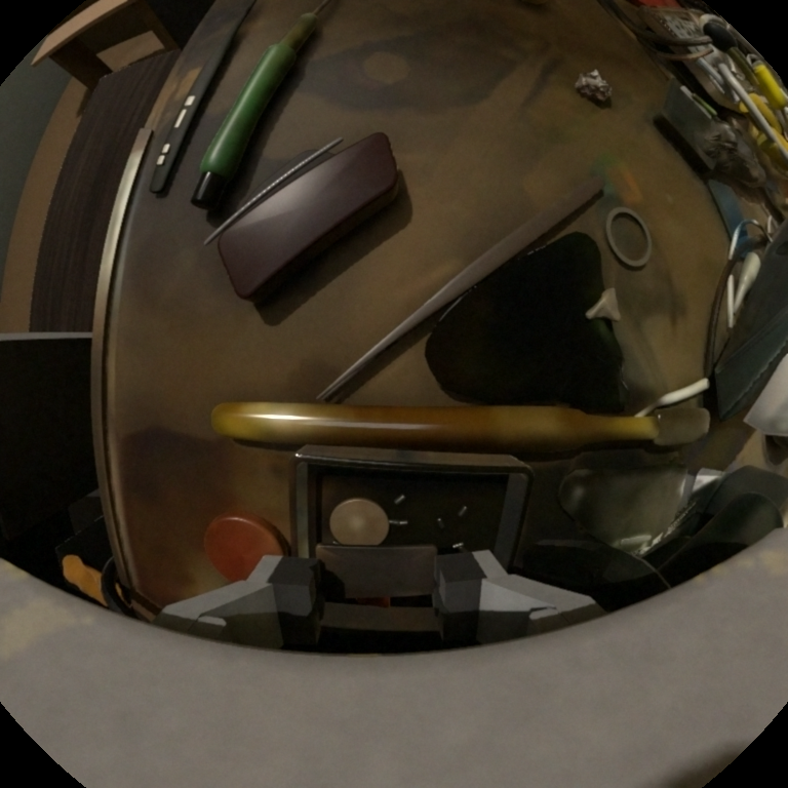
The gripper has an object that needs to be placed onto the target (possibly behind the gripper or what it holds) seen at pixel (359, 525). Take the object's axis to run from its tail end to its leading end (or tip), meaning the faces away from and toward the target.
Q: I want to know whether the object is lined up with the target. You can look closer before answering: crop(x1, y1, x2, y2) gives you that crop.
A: crop(300, 450, 490, 640)
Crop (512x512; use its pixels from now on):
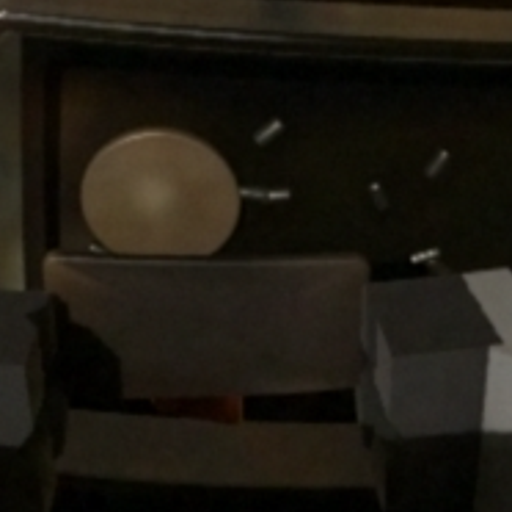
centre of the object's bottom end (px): (209, 320)
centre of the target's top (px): (160, 203)
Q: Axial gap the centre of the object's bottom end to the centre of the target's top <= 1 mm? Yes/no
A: no
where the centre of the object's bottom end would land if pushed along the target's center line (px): (211, 189)
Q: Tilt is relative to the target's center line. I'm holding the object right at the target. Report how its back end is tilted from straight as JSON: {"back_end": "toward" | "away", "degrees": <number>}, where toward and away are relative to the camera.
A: {"back_end": "toward", "degrees": 8}
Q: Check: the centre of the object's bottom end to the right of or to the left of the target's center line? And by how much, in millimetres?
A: right, 6.3 mm
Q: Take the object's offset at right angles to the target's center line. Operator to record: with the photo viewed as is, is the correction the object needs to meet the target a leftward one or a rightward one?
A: Leftward
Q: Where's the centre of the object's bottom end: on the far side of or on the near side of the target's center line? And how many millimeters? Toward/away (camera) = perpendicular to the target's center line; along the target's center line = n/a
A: near side, 2.7 mm
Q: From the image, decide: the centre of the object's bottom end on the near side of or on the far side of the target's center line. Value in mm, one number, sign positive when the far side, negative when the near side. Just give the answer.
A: -2.7
